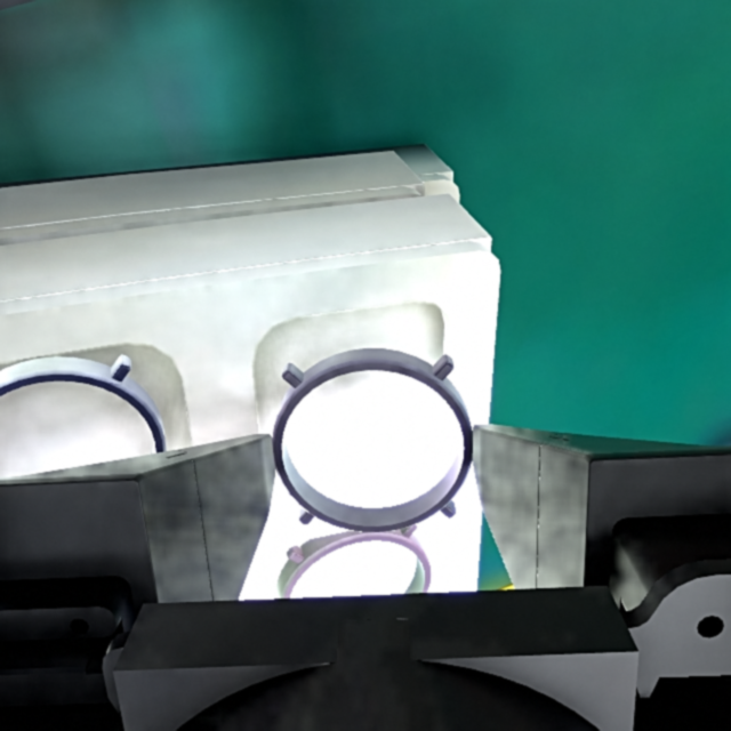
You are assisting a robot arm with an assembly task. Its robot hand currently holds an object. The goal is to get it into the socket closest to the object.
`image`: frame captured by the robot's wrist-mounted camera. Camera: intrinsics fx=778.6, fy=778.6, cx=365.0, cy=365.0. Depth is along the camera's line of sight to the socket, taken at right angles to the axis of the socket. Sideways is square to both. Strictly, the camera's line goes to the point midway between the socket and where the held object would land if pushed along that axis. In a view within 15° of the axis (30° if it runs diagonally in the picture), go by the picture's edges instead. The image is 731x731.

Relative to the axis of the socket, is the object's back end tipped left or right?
Left
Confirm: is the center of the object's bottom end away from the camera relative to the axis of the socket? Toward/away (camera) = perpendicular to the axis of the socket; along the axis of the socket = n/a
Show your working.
Leading end at (372, 435), socket at (356, 402)
Gap along the axis ≈ 13.4 mm
Pushed straight in, it lands at (357, 405)
Its miss has a component of 2.6 px away from the camera
Scale that way ≈ 3.18 px/mm
Offset = 2.6 / 3.18 = 0.8 mm
Answer: Yes
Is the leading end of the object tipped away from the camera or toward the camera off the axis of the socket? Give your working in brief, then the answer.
Leading end at (372, 435)
10 mm back along its center line: (372, 458)
If it were straight, that would be at (385, 460)
The difference has a component of 6.7 px toward the camera
At about 3.34 px/mm, that's 6.7 / 3.34 = 2.0 mm
Its back end leans asin(2.0 / 10) = 12° that way, so its leading end points away from the camera
Answer: Away
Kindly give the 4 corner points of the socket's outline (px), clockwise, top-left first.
(246, 322), (457, 293), (447, 465), (264, 501)
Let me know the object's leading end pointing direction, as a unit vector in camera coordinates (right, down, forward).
[0.01, -0.43, 0.90]
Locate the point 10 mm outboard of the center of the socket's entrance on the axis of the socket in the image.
(368, 424)
